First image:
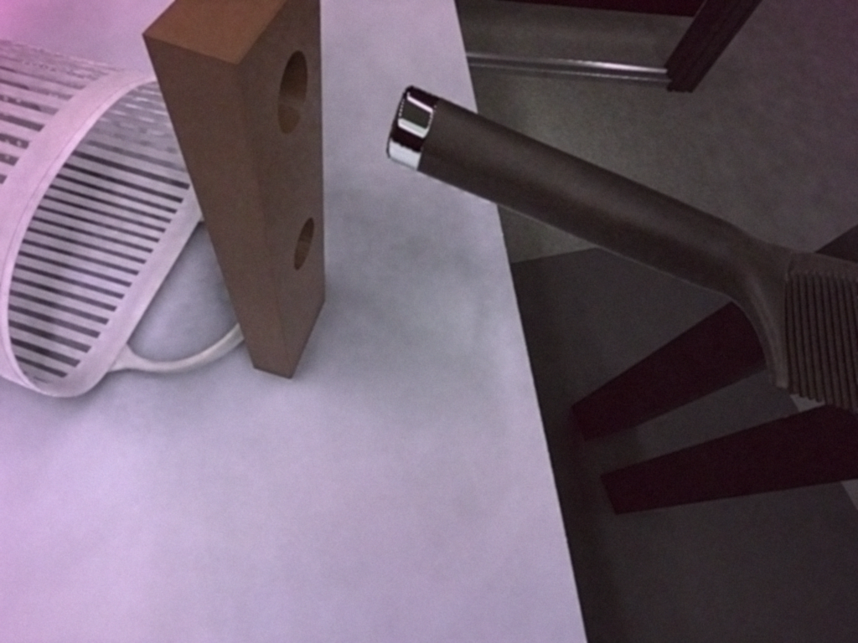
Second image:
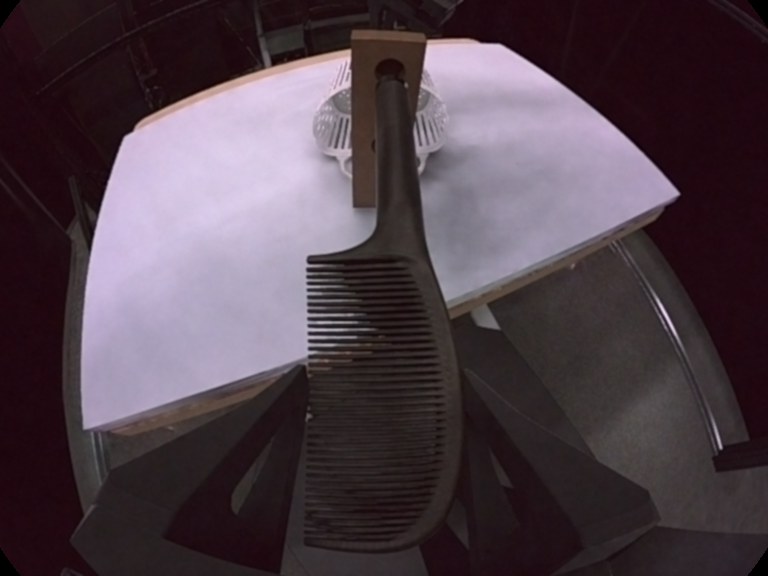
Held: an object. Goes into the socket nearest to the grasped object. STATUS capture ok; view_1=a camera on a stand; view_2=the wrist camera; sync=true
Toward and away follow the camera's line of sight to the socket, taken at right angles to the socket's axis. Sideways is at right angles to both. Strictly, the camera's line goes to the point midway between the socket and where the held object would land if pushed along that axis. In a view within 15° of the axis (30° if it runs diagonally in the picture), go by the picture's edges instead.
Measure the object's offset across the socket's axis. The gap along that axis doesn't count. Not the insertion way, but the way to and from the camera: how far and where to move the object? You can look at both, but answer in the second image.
2.3 mm farther from the camera
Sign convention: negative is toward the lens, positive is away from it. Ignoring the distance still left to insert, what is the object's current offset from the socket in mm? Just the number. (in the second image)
-2.3
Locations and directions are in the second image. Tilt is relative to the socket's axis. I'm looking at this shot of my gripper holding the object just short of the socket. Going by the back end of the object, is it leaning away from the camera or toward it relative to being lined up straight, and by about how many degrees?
Away from the camera, 4°
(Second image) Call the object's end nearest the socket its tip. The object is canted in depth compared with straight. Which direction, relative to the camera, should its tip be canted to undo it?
Away from the camera
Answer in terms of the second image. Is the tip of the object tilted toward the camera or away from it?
toward
